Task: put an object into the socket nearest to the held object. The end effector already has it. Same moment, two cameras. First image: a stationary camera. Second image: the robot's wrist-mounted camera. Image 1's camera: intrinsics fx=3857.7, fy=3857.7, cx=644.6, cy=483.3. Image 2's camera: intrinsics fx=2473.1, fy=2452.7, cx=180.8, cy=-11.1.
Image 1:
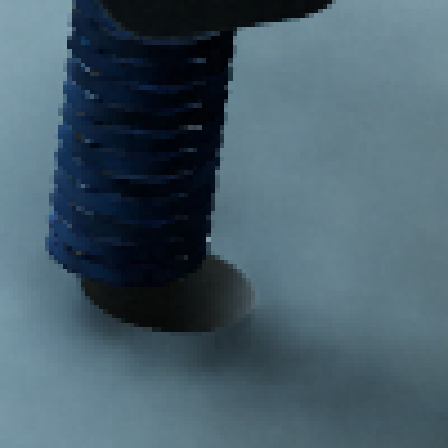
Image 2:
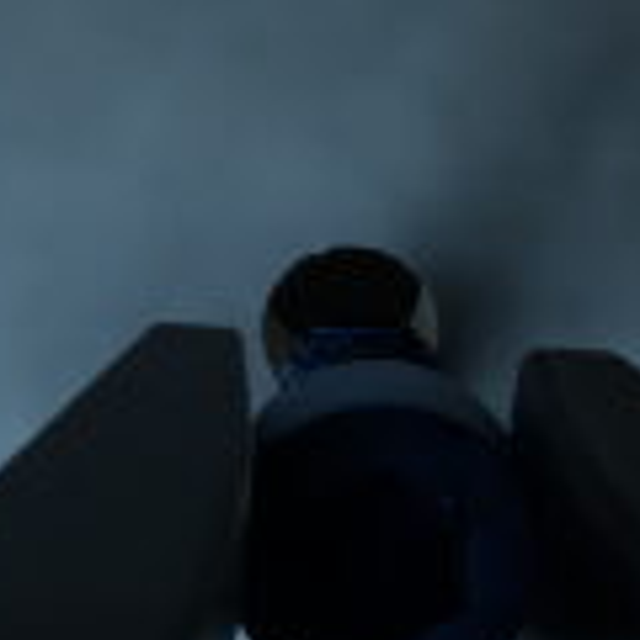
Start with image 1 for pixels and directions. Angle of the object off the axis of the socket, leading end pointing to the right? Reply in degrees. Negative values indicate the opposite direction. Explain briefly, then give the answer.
Leading end at (126, 249)
10 mm back along its center line: (147, 79)
If it were straight, that would be at (149, 79)
The difference has a component of 2.4 px to the left
At about 20.01 px/mm, that's 2.4 / 20.01 = 0.1 mm
Its rear end leans asin(0.1 / 10) = 1° that way, so its leading end points to the right
Answer: 1
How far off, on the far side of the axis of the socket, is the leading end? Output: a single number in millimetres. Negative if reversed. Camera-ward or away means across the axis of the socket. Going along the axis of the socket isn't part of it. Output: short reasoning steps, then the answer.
Image 1: leading end at (126, 249), socket at (167, 284)
Image 2: leading end at (361, 388), socket at (350, 331)
Let g be the gap along the axis, d the offset away from image 1's camera, and s the offset to the right in image 1
s ≈ -2.3 mm
In image 1 it looks 1.5 mm out along the axis: 0.86 g + 0.5 d = 1.5
In image 2 it looks 0.2 mm across the axis (right is positive): -0.94 d + 0.33 s = 0.2
Solving: g = 2.3 mm, d = -1.0 mm
Answer: -1.0
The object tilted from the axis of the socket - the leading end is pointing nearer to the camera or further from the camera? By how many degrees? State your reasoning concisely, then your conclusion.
If it were straight, the object would be seen about 60° from end-on
It's seen about 60° from end-on
Its rear end leans 60 - 60 = 0°
Answer: 0 degrees
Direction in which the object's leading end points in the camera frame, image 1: [-0.18, 0.83, 0.53]
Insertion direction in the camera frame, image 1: [-0.19, 0.83, 0.53]
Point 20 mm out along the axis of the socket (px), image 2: (362, 425)
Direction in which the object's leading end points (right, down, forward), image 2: [0.04, -0.08, 1.00]
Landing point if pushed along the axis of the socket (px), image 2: (359, 378)
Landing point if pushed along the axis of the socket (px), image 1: (121, 287)
